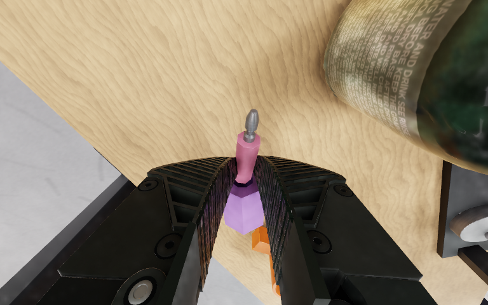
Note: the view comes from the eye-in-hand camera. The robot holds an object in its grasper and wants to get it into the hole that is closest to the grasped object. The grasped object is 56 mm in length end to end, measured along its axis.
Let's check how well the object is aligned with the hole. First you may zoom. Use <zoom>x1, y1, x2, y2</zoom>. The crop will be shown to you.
<zoom>180, 110, 280, 210</zoom>
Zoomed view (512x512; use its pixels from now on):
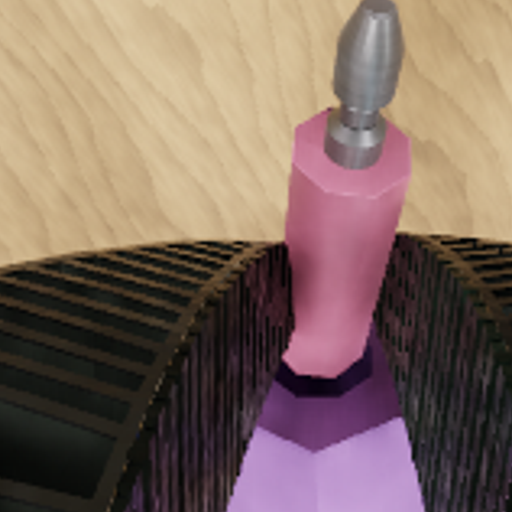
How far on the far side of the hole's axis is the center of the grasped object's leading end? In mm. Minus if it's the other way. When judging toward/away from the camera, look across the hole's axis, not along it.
0
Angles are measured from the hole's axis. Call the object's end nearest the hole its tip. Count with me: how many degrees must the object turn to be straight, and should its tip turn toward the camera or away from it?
22 degrees, toward the camera.
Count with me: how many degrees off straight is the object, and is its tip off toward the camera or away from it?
22 degrees, away from the camera.
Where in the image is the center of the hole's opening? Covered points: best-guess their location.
[320, 361]
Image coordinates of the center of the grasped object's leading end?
[318, 336]
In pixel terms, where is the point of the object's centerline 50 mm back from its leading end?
[369, 58]
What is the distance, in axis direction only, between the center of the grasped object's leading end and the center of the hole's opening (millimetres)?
4 mm
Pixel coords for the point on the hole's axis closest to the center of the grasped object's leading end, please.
[319, 338]
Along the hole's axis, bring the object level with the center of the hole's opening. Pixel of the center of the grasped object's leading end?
[319, 359]
